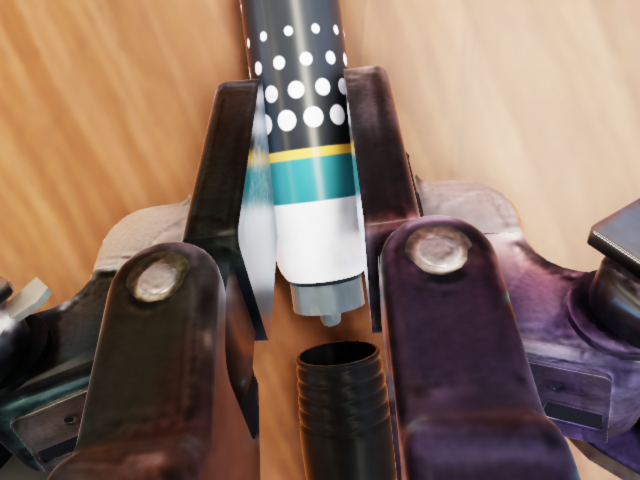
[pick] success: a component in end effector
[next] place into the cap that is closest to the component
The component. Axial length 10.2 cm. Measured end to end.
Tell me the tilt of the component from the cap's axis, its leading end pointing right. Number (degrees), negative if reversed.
0
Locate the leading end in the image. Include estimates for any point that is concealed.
[332, 326]
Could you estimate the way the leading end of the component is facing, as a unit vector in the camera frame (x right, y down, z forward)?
[0.13, 0.99, 0.11]
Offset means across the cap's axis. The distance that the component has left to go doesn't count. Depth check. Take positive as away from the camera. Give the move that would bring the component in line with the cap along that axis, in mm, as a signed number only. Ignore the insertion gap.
+2
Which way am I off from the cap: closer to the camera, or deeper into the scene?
Closer to the camera.
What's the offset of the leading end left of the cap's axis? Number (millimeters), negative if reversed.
0
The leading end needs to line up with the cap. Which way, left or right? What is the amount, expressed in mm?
0 mm
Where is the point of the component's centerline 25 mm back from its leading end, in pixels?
[313, 187]
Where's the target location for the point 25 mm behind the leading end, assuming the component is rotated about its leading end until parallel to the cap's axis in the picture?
[314, 186]
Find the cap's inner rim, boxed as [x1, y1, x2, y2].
[299, 341, 375, 365]
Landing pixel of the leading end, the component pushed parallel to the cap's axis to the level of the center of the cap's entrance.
[335, 355]
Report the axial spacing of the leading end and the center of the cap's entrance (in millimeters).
5
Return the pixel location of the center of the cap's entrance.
[337, 352]
